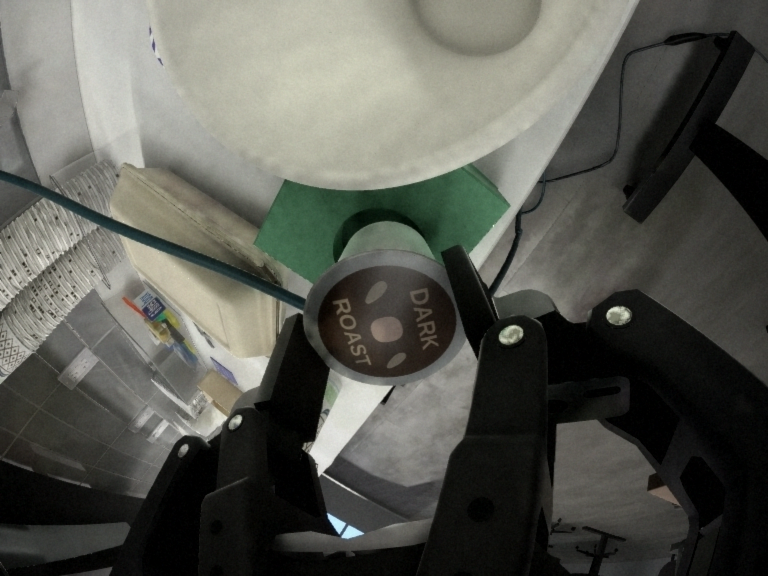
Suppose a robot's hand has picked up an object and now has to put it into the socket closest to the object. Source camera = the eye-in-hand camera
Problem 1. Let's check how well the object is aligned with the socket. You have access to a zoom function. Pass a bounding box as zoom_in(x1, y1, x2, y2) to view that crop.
zoom_in(320, 100, 540, 320)
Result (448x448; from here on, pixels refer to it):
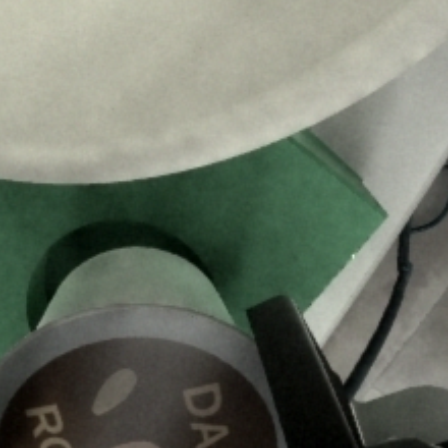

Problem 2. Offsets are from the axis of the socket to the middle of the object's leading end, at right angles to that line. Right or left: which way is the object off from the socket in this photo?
It's off to the right.

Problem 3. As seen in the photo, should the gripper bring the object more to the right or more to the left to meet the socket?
It should bring it more to the left.

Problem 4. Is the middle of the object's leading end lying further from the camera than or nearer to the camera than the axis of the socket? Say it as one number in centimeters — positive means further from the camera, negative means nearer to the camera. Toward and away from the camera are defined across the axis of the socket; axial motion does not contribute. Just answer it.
-0.1
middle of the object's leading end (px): (136, 332)
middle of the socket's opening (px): (121, 315)
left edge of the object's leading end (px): (48, 308)
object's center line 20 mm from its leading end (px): (135, 381)
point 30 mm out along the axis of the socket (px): (96, 383)
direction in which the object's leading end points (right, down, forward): [0.01, -0.51, 0.86]
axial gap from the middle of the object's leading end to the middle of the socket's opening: 0.8 cm
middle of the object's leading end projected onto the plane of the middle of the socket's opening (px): (141, 315)
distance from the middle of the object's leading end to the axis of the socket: 0.4 cm
